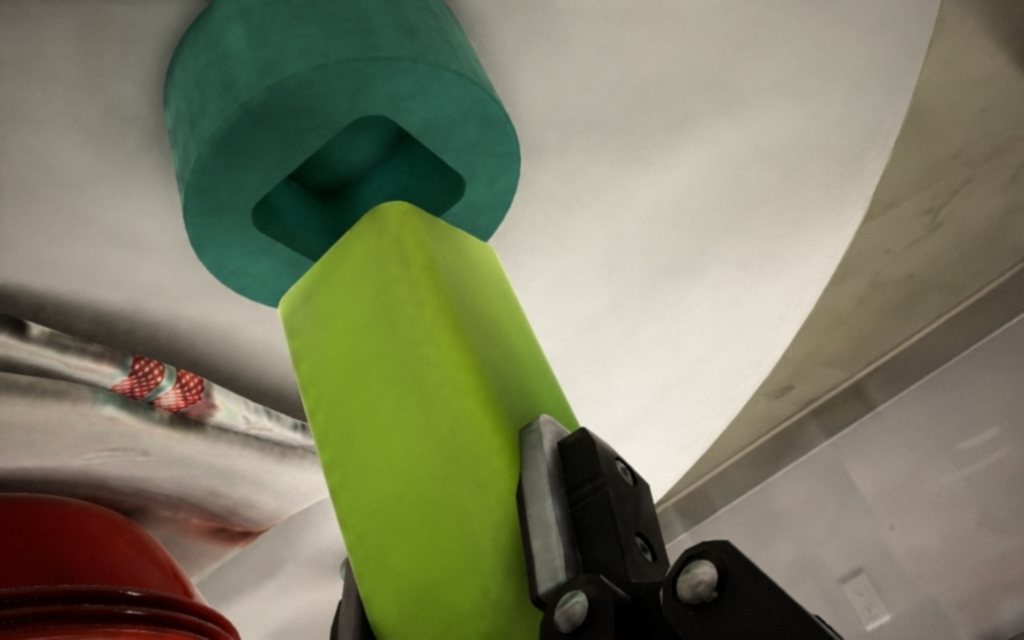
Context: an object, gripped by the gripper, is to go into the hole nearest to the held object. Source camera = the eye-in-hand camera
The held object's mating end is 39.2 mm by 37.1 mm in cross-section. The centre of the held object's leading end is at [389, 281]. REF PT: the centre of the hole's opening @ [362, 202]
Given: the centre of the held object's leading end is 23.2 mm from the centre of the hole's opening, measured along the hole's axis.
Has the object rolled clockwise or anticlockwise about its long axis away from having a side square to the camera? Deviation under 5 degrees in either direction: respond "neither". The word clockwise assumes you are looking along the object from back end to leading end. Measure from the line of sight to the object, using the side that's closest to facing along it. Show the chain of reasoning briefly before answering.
Across its leading end, its midline runs from [331, 335] to [451, 222]
Square to the camera, that would run from [301, 312] to [474, 250]
So it's rolled about 35° anticlockwise
Final answer: Anticlockwise
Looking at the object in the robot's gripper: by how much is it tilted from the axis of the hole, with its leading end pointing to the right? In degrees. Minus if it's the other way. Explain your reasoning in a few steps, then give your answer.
Leading end at [389, 281]
50 mm back along its center line: [461, 478]
If it were straight, that would be at [458, 479]
The difference has a component of 2.8 px to the right
At about 5.5 px/mm, that's 2.8 / 5.5 = 0.5 mm
Its back end leans asin(0.5 / 50) = 1° that way, so its leading end points to the left
Final answer: -1
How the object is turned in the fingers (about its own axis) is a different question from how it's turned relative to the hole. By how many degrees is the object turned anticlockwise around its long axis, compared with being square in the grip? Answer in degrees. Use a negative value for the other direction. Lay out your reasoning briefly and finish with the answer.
Across its leading end, its midline runs from [331, 335] to [451, 222]
Square in the fingers, that would run from [327, 334] to [454, 224]
So it's rolled about 3° anticlockwise
Final answer: 3
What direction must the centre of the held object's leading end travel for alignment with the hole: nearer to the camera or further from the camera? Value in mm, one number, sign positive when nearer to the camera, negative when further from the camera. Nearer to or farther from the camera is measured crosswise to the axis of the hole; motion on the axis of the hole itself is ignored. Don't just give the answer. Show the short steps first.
Leading end at [389, 281], hole at [362, 202]
Gap along the axis ≈ 23.2 mm
Pushed straight in, it lands at [363, 207]
Its miss has a component of 4.9 px further from the camera
Scale that way ≈ 3.14 px/mm
Offset = 4.9 / 3.14 = 1.6 mm
Final answer: 1.6
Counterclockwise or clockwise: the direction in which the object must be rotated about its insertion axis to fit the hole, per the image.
clockwise
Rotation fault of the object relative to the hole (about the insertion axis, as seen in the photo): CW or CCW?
CCW
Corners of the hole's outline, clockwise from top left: [237, 218], [372, 102], [476, 187], [353, 284]
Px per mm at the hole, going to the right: 4.4
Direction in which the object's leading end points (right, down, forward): [-0.34, -0.75, 0.57]
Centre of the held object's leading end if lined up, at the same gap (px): [388, 276]
